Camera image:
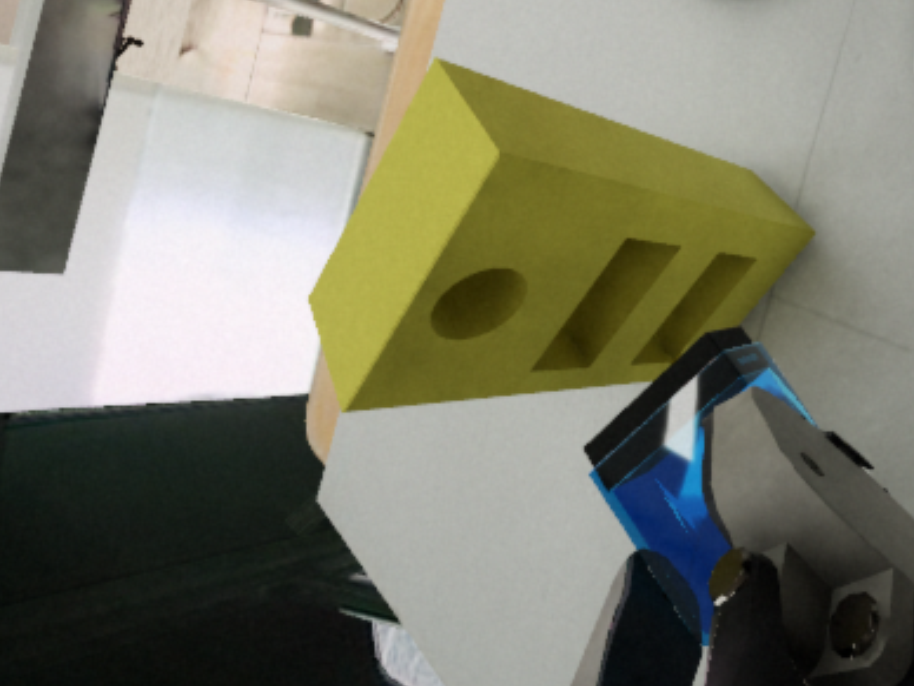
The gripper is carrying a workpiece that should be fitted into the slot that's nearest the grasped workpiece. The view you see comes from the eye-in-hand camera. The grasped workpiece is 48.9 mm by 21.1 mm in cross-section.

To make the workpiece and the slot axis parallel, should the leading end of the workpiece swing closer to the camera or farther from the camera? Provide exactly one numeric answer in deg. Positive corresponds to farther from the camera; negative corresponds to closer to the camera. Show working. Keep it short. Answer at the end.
If it were straight, the workpiece would be seen about 68° from end-on
It's seen about 78° from end-on
Its rear end leans 78 - 68 = 10° farther from the camera, so its leading end points closer to the camera
=> 10

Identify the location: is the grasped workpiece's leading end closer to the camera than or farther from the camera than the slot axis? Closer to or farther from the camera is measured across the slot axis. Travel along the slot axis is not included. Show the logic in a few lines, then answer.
Leading end at (659, 385), slot at (606, 308)
Gap along the axis ≈ 32.9 mm
Pushed straight in, it lands at (595, 291)
Its miss has a component of 20.4 px closer to the camera
Scale that way ≈ 1.81 px/mm
Offset = 20.4 / 1.81 = 11.3 mm
=> Closer

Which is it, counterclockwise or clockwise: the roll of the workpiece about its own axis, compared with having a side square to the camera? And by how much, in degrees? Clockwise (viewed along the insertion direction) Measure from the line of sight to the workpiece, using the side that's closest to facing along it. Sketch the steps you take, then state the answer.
Across its leading end, its midline runs from (602, 438) to (723, 326)
Square to the camera, that would run from (580, 441) to (735, 330)
So it's rolled about 32° counterclockwise
=> 32° counterclockwise

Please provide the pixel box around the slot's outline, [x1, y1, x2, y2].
[529, 237, 681, 371]

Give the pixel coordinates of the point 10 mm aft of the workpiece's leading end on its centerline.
(682, 420)

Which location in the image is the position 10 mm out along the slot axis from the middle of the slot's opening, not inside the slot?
(623, 334)

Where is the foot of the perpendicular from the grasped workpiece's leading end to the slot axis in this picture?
(667, 399)

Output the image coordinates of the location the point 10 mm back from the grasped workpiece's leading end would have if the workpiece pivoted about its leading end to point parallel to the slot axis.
(682, 418)
